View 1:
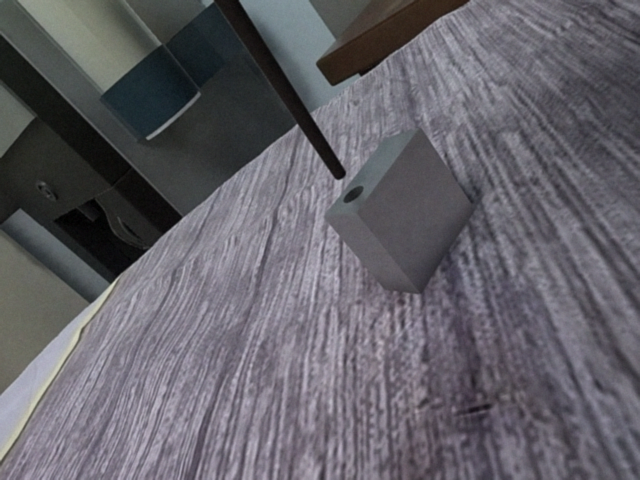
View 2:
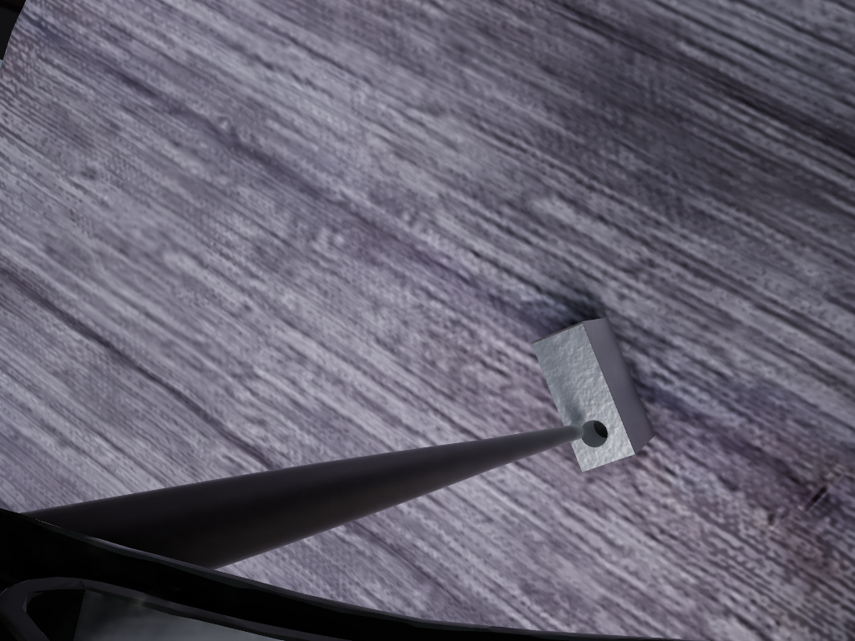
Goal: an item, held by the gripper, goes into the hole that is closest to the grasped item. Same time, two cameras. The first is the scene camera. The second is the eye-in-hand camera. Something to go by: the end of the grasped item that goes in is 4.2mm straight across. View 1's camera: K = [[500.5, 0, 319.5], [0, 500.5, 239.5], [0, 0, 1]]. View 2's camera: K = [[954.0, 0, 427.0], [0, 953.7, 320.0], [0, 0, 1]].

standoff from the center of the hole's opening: 5.0 mm
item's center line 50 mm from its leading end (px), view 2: [521, 445]
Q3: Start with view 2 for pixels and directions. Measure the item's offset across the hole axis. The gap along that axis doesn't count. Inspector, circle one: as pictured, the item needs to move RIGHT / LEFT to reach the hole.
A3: Right
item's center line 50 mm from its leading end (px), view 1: [236, 15]
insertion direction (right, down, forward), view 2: [0.37, -0.03, 0.93]
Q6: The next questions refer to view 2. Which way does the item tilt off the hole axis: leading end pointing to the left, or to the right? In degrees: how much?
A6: 0°
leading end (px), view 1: [341, 177]
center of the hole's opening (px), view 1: [353, 194]
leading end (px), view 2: [577, 431]
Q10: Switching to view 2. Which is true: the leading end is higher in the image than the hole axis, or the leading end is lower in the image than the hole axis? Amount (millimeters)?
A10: higher, 1.1 mm
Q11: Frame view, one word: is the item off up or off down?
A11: up
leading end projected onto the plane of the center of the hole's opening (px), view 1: [351, 190]
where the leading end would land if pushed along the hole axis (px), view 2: [581, 428]
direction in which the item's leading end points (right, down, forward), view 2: [0.37, 0.05, 0.93]
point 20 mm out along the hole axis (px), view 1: [310, 139]
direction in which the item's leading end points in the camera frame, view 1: [0.54, 0.75, 0.39]
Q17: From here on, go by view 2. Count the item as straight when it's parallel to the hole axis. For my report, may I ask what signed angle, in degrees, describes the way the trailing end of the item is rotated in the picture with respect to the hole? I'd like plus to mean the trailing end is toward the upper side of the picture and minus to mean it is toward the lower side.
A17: +5°
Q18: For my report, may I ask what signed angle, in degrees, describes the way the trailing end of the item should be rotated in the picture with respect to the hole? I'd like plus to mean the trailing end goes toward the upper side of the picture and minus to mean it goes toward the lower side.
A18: -5°
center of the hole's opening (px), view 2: [594, 433]
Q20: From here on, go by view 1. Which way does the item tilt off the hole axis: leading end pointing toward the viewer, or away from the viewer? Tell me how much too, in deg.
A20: toward, 1°
